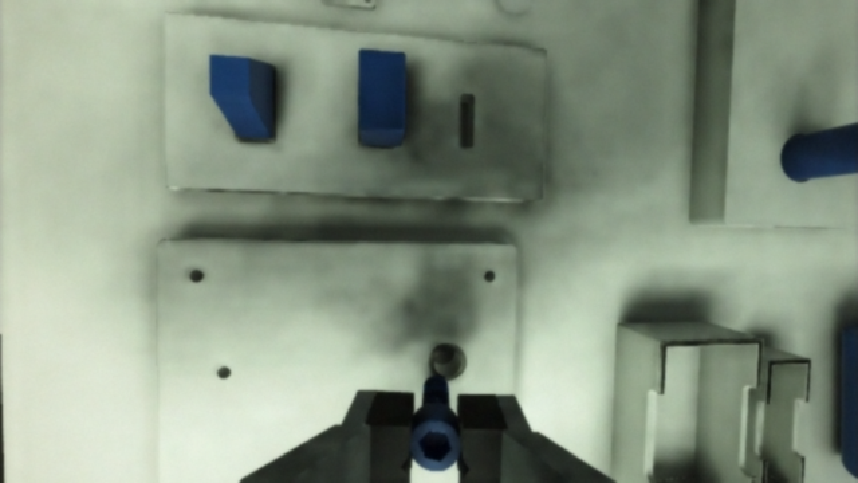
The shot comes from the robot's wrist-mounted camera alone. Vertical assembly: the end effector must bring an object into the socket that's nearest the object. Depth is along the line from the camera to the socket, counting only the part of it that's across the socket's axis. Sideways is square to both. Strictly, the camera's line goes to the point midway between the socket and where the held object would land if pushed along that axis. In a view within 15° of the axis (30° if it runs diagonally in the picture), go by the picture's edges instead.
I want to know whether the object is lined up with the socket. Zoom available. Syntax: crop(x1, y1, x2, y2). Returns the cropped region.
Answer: crop(360, 320, 500, 460)
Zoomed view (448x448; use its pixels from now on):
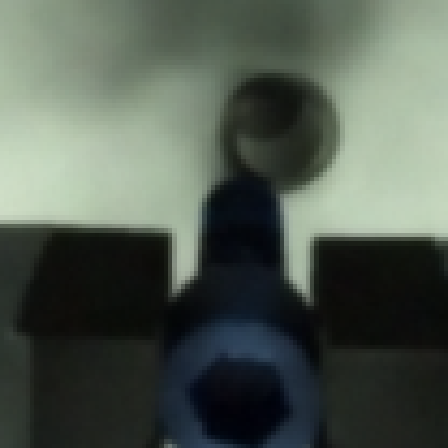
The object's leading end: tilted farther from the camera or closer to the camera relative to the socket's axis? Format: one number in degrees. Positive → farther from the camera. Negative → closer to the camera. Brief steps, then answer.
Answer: Leading end at [242, 214]
20 mm back along its center line: [238, 334]
If it were straight, that would be at [279, 333]
The difference has a component of 14.1 px closer to the camera
At about 11.71 px/mm, that's 14.1 / 11.71 = 1.2 mm
Its back end leans asin(1.2 / 20) = 3° that way, so its leading end points farther from the camera
Answer: 3
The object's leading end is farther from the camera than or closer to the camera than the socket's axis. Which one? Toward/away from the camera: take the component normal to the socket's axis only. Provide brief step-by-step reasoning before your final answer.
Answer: Leading end at [242, 214], socket at [280, 137]
Gap along the axis ≈ 2.2 mm
Pushed straight in, it lands at [238, 203]
Its miss has a component of 44.4 px farther from the camera
Scale that way ≈ 9.37 px/mm
Offset = 44.4 / 9.37 = 4.7 mm
Answer: Farther
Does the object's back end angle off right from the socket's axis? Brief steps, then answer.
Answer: Leading end at [242, 214]
20 mm back along its center line: [238, 334]
If it were straight, that would be at [279, 333]
The difference has a component of 38.8 px left
At about 12.47 px/mm, that's 38.8 / 12.47 = 3.1 mm
Its back end leans asin(3.1 / 20) = 9° that way, so its leading end points right
Answer: No
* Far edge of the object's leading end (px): [256, 252]
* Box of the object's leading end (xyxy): [201, 173, 282, 253]
